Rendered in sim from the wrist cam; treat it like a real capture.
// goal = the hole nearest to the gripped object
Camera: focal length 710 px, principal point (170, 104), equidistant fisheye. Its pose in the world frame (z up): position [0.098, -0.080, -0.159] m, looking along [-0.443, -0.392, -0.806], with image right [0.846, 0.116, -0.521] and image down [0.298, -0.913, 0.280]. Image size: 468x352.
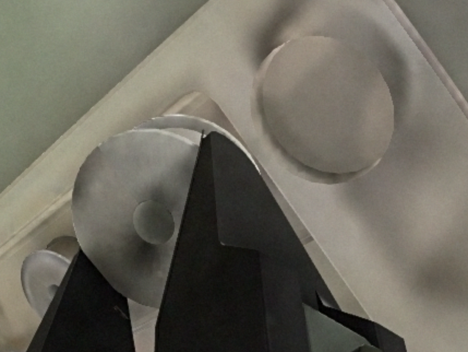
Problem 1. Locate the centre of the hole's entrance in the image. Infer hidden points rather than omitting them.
(319, 112)
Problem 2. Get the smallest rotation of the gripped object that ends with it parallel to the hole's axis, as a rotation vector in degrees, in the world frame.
[8, -6, 0]
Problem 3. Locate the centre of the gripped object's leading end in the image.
(184, 199)
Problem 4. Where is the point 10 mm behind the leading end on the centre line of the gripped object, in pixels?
(154, 221)
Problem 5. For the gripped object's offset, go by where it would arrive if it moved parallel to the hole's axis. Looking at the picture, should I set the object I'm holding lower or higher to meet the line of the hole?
higher
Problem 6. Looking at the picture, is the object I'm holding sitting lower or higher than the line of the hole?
lower
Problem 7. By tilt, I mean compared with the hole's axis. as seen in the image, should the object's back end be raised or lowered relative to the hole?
it should be lowered.
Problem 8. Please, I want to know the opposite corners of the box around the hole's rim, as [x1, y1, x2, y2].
[250, 36, 393, 184]
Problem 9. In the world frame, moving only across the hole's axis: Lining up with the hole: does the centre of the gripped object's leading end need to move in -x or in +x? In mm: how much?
+x, 7.7 mm
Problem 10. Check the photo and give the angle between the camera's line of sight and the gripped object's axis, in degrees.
29 deg
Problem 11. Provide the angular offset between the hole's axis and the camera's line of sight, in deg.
27 deg
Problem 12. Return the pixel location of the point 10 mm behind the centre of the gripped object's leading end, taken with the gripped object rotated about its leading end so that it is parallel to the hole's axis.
(146, 228)
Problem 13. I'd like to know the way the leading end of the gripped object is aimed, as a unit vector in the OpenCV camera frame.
[0.41, -0.18, 0.89]
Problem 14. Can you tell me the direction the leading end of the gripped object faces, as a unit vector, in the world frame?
[-0.10, -0.14, -0.98]
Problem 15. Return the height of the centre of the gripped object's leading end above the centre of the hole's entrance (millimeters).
33.0 mm
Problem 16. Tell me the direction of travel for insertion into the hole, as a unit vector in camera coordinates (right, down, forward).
[0.52, -0.28, 0.81]
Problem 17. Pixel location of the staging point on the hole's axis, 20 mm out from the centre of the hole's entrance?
(275, 150)
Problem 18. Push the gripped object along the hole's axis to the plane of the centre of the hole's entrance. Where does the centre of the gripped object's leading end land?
(274, 129)
